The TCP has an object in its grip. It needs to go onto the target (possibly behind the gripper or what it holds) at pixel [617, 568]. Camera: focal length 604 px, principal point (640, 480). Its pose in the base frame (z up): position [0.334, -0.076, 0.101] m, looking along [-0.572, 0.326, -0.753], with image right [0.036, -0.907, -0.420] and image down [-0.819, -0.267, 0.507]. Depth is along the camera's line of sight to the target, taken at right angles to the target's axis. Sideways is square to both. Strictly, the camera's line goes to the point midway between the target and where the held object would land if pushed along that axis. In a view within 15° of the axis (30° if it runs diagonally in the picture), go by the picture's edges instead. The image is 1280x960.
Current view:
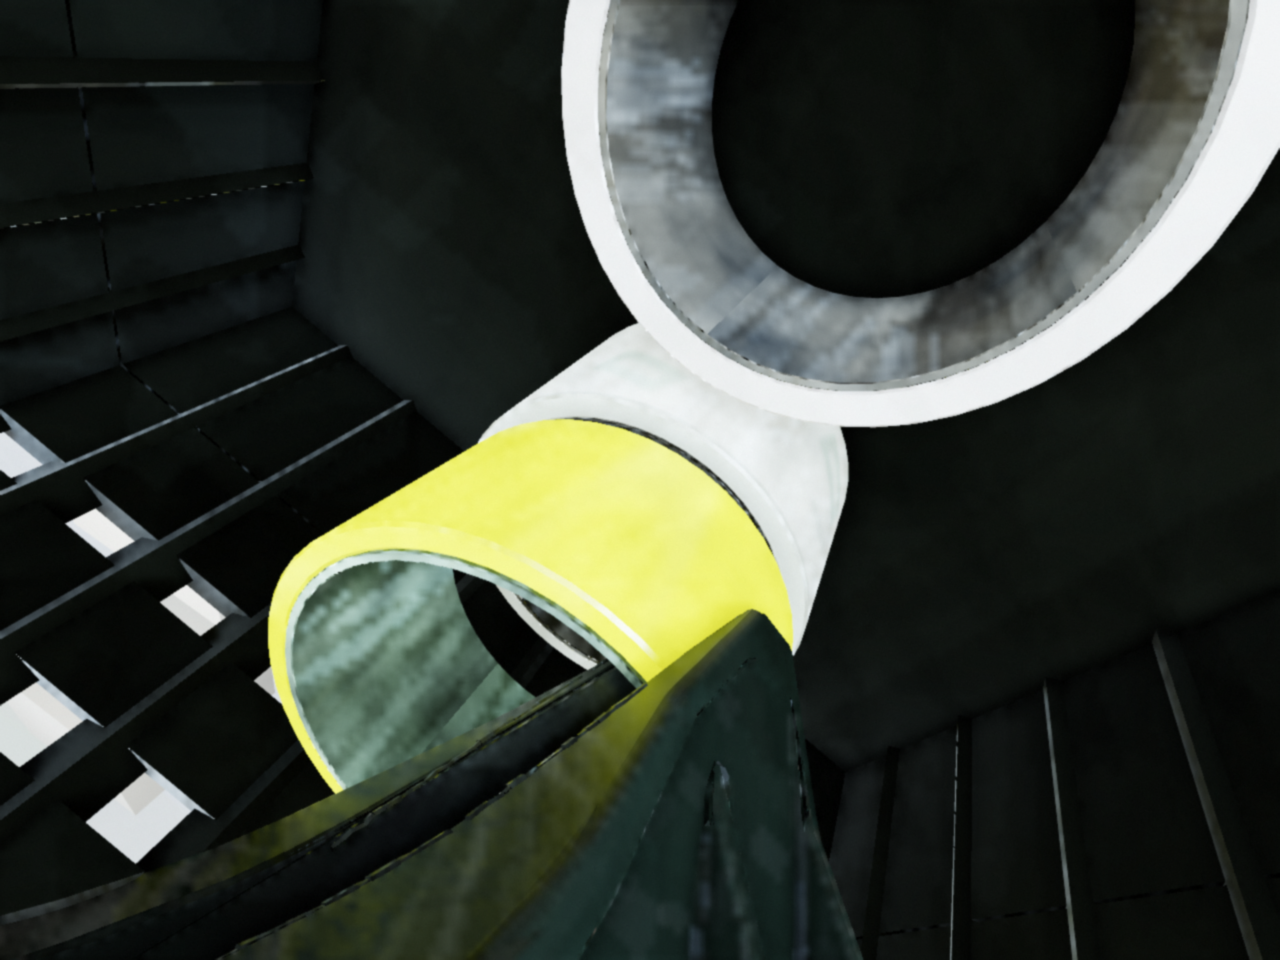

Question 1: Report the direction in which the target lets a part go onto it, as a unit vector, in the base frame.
[0.00, 0.00, -1.00]
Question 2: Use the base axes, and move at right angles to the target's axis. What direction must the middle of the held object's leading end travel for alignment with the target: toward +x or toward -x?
+x
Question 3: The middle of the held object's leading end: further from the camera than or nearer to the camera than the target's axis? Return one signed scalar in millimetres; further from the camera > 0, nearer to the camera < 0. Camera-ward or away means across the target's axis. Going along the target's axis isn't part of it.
+0.6
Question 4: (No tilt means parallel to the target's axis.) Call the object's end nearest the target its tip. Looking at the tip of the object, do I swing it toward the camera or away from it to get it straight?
Toward
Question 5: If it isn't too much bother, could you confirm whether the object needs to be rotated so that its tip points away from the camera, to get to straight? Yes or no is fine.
No
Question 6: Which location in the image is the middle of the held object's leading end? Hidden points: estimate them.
(593, 605)
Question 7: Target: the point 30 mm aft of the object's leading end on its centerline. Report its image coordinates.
(524, 699)
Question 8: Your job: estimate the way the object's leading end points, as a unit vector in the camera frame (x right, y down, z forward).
[0.36, -0.40, 0.85]
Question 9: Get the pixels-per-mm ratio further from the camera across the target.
2.8
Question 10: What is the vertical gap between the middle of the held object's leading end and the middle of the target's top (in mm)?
12.5 mm
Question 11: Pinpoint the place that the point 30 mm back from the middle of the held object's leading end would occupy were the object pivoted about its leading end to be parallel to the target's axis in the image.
(517, 712)
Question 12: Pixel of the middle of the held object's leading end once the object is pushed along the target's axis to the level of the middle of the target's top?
(618, 571)
